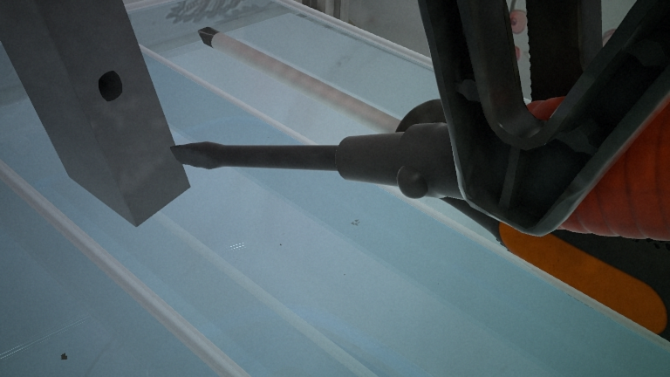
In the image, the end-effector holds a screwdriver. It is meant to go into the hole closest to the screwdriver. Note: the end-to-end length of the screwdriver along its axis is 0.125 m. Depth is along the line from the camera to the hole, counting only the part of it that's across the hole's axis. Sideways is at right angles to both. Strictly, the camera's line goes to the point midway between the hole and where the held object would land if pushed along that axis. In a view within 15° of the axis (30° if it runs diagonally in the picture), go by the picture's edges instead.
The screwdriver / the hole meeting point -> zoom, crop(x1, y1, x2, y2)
crop(60, 20, 270, 230)
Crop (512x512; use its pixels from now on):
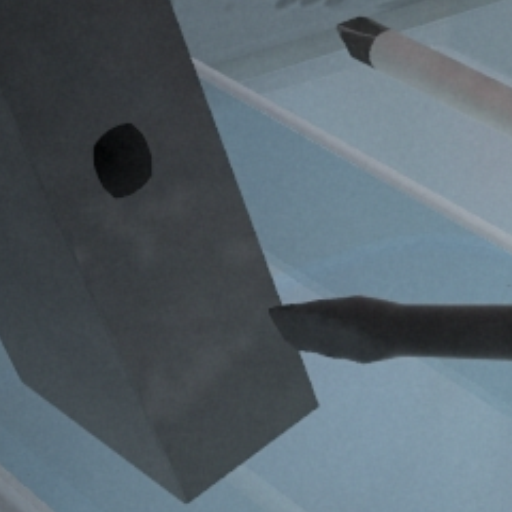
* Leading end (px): [280, 327]
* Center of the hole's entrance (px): [123, 161]
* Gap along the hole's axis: 19.7 mm
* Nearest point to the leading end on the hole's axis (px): [256, 240]
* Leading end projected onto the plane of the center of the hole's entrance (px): [150, 245]
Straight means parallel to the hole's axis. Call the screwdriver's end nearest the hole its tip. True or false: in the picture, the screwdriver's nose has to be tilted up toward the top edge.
True
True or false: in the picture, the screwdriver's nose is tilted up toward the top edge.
False
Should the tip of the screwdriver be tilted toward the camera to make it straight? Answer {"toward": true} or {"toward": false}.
{"toward": true}
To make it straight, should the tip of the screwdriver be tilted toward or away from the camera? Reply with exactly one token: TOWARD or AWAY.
TOWARD
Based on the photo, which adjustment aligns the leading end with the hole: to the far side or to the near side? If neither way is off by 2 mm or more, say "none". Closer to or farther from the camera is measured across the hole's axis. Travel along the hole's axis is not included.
Near side
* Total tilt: 22°
